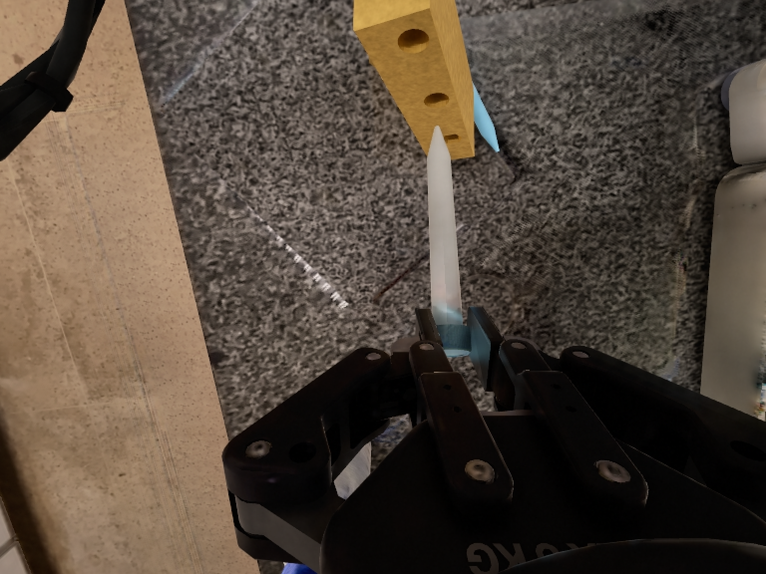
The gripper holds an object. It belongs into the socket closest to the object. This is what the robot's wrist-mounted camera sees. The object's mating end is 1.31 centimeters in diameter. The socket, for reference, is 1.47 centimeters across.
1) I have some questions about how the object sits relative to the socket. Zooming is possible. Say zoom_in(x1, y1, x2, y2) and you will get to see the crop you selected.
zoom_in(370, 70, 540, 240)
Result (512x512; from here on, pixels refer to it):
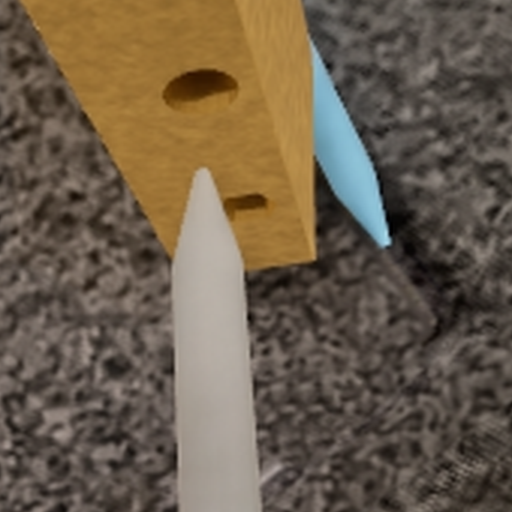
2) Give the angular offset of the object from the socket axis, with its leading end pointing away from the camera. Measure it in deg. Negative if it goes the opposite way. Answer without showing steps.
+15
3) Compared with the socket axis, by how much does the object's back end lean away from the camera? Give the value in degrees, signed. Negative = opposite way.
-15
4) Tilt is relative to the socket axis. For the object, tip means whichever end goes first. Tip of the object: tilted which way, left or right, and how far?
2° to the left
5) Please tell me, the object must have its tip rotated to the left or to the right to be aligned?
To the right.
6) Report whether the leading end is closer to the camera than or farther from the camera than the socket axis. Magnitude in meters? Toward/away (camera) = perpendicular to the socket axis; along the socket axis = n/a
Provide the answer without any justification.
0.0000 m
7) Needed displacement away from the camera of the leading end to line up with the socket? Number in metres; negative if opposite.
0.0000
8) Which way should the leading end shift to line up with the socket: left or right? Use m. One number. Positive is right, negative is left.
-0.0002
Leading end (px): (202, 174)
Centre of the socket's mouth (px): (200, 92)
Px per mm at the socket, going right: 5.2
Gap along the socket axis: 0.0169 m
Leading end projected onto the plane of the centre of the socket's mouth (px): (202, 92)
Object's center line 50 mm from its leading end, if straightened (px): (202, 422)
